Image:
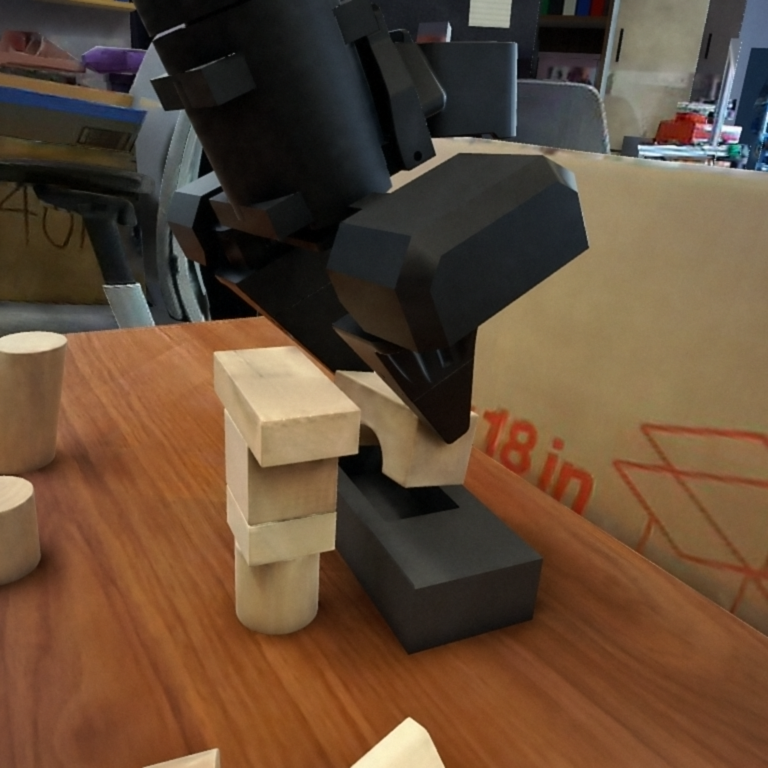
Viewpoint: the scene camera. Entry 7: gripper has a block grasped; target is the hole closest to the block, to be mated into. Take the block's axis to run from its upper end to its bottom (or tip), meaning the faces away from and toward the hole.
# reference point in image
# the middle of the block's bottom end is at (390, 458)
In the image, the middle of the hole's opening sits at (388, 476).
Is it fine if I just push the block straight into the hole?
No. Swing the block's upper end 7 deg to the left and 9 deg toward the viewer, pivoting on its bottom. Roll it 8 deg clockwise, as seen from its upper end. Then guide it straight in.
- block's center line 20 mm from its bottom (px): (399, 411)
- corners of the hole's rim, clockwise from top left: (324, 449), (390, 439), (460, 507), (386, 522)
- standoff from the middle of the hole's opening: 8.4 mm
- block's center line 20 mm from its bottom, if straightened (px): (393, 413)
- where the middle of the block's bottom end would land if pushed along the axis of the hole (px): (388, 476)
